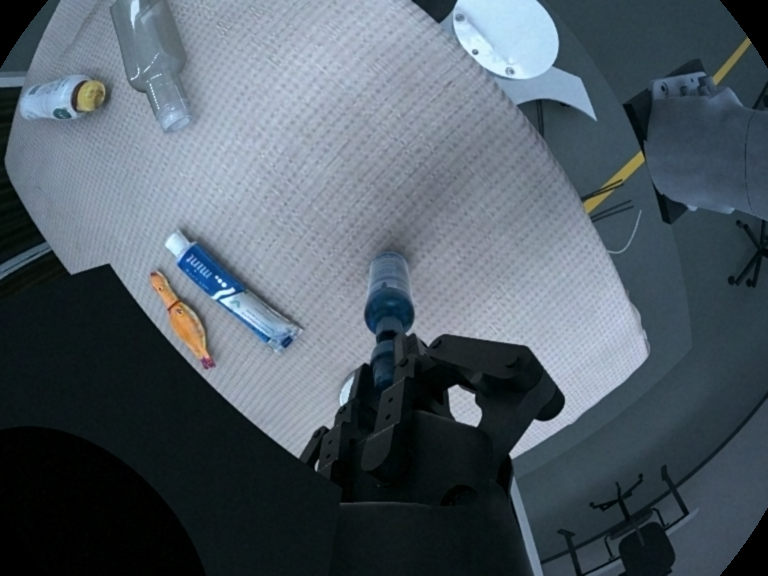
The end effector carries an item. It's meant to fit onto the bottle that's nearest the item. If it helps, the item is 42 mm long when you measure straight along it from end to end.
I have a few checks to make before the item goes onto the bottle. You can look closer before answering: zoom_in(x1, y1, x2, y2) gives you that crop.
zoom_in(330, 290, 470, 430)
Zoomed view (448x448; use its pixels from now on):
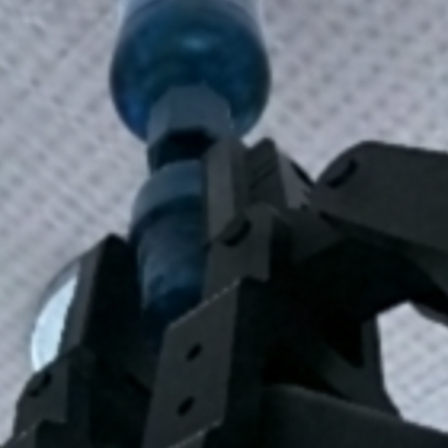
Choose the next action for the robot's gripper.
Swing the item's tail end 10 degrees to the far side, pivoting on its leading end. Move the item 1.6 mm to the near side. Then push it straight on.
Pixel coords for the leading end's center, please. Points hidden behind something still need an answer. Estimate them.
[195, 213]
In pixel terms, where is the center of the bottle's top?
[190, 162]
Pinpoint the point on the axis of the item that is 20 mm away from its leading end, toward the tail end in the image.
[192, 264]
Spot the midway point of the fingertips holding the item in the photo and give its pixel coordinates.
[193, 243]
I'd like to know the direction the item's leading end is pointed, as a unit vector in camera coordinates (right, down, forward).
[0.04, -0.25, 0.97]
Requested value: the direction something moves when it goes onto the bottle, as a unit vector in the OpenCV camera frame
[0.02, -0.42, 0.91]
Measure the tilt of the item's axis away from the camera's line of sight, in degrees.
27
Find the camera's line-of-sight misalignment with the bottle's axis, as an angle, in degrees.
35
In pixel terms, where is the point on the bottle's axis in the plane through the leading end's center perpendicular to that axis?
[190, 206]
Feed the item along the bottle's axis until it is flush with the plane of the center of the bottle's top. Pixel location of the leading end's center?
[195, 169]
